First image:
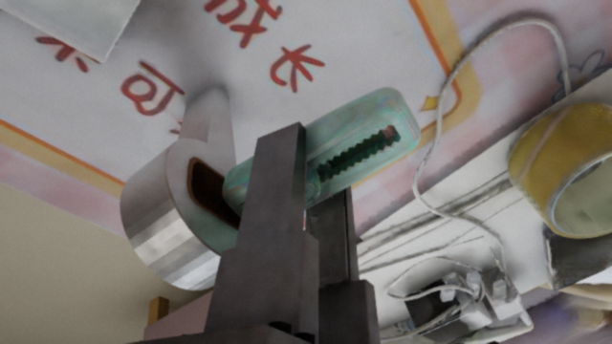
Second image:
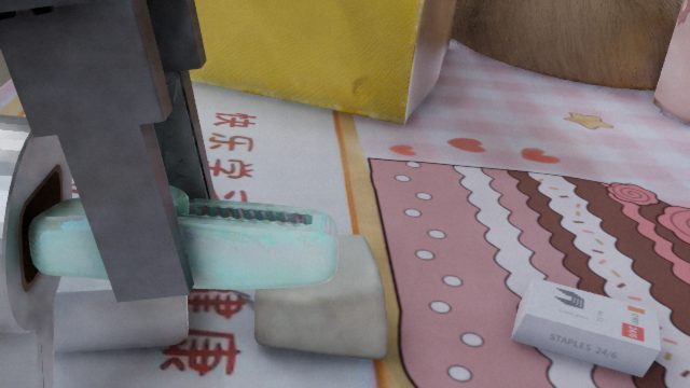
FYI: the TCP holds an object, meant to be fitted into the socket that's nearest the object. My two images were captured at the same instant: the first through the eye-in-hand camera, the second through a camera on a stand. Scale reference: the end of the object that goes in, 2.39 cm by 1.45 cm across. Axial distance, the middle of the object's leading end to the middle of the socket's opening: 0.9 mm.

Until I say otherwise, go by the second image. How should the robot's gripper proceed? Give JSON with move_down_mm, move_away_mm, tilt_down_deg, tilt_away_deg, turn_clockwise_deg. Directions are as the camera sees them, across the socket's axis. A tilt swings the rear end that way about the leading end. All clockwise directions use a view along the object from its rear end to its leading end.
{"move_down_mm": -2.0, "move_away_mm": 5.7, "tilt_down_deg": 2, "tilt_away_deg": 4, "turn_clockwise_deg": -8}
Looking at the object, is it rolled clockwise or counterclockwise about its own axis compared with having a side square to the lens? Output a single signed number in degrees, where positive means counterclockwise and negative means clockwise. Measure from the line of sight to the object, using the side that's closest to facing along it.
18
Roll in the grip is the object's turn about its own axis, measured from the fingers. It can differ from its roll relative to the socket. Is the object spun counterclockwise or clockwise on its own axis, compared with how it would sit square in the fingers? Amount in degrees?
Clockwise, 12°
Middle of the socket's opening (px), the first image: (223, 197)
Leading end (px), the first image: (236, 205)
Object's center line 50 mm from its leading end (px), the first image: (355, 141)
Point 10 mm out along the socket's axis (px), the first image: (243, 183)
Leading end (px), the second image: (39, 233)
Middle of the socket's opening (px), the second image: (43, 225)
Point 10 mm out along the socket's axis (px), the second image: (85, 228)
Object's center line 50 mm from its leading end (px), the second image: (254, 243)
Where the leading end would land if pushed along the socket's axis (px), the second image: (35, 233)
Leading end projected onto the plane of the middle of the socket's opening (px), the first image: (234, 206)
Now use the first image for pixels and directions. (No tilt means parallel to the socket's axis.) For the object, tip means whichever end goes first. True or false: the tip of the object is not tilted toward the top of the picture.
False
